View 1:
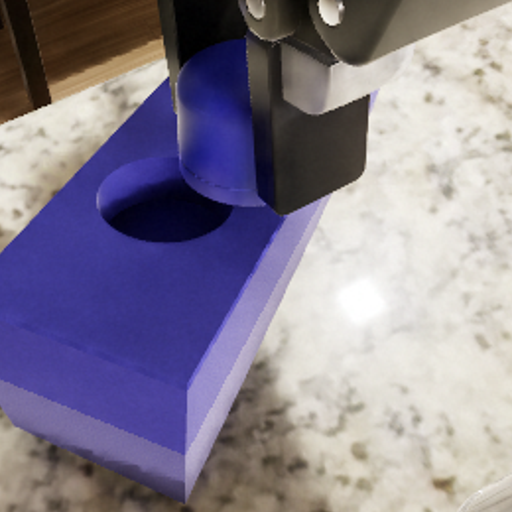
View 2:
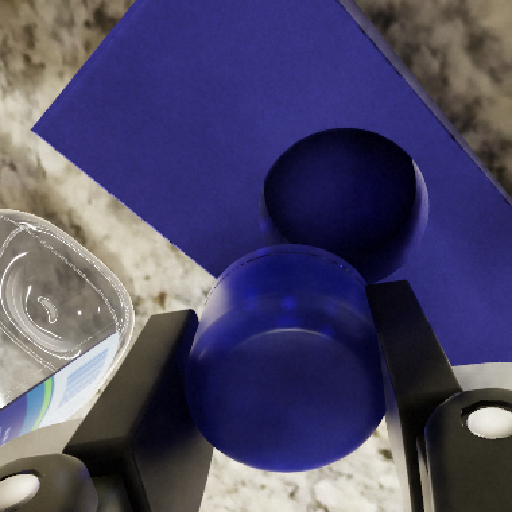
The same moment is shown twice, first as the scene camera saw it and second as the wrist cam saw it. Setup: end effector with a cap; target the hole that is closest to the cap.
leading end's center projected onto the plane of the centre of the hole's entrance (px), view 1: (246, 207)
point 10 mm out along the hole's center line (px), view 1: (165, 161)
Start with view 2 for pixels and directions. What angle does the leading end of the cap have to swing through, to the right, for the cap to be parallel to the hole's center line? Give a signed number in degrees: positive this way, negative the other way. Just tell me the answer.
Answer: +1.2
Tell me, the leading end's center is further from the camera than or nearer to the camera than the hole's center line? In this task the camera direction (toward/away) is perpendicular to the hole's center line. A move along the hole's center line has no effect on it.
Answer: further
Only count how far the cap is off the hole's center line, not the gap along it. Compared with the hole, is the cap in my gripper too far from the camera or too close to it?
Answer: It's too far from the camera.
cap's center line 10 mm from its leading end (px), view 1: (251, 122)
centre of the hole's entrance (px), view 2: (344, 214)
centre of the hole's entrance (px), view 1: (165, 196)
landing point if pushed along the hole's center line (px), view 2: (293, 289)
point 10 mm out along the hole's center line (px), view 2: (348, 235)
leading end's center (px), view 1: (250, 161)
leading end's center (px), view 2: (291, 324)
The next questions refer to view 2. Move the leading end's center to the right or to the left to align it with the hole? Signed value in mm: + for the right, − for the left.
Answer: +10.4
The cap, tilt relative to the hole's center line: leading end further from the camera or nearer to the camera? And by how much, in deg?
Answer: 3.6° further
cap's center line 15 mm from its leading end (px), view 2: (290, 372)
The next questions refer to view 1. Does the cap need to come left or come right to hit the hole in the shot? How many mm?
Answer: Left, 18.5 mm
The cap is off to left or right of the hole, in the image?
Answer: Right
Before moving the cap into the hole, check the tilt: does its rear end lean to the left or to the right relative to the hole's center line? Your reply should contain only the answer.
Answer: left
